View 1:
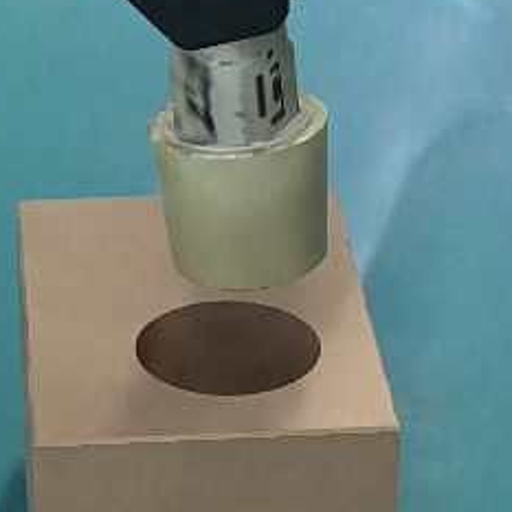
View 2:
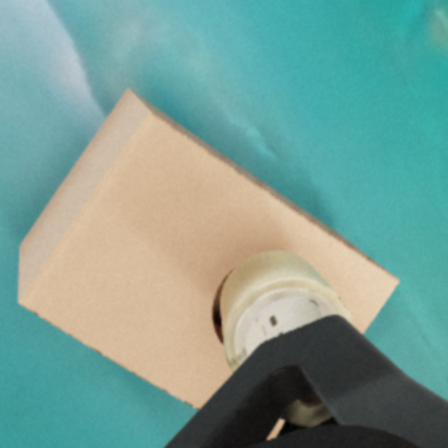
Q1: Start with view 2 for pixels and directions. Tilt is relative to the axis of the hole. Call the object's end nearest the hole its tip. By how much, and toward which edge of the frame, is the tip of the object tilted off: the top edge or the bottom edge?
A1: 2° toward the top edge
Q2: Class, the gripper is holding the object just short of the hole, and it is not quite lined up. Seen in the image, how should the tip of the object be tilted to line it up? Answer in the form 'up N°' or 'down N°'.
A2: down 2°
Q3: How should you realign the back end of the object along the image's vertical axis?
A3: Tilt it up
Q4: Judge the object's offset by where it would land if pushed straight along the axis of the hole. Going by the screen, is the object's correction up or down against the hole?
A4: The correction is down on the screen.
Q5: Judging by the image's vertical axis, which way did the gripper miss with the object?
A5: Up
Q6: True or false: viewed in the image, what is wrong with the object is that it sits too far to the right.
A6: False
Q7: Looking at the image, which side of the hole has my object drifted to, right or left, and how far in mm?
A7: Left, 2.1 mm
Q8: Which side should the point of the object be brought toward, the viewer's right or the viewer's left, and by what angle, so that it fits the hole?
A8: The viewer's left, 6°
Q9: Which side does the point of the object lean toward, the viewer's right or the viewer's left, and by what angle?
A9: The viewer's right, 6°
